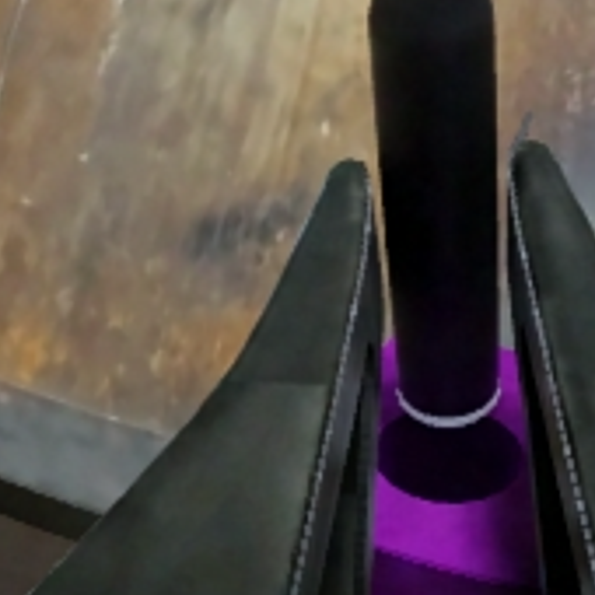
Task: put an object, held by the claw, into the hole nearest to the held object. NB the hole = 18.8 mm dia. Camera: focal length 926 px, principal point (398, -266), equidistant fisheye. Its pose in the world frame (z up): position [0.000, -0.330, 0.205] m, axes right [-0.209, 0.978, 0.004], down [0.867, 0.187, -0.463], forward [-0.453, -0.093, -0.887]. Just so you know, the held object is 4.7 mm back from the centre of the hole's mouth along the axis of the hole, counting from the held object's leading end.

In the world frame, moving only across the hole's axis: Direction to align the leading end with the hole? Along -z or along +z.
+z
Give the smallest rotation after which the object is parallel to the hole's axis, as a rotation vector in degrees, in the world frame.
[-2, -8, -6]
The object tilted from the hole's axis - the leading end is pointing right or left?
right
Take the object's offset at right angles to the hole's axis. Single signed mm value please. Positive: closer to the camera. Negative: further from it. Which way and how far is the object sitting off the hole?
-5.9
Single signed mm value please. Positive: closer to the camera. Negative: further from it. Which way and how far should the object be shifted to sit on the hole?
5.9
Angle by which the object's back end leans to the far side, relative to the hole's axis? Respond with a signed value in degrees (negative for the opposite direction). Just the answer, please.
-8.5
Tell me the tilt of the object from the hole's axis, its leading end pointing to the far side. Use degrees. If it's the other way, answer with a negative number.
8.5
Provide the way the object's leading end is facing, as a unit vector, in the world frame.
[0.78, 0.23, -0.58]
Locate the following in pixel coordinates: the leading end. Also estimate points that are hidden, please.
(449, 399)
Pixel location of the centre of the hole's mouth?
(448, 453)
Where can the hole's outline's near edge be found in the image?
(442, 503)
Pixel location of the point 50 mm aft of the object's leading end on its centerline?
(434, 82)
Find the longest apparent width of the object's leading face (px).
95 px
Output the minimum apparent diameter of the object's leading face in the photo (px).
65 px
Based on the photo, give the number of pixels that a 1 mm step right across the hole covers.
8.0
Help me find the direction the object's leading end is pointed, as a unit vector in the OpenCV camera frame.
[0.06, 0.99, 0.14]
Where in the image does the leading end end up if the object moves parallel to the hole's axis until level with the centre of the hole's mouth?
(446, 423)
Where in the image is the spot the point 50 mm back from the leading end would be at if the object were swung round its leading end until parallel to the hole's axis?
(484, 55)
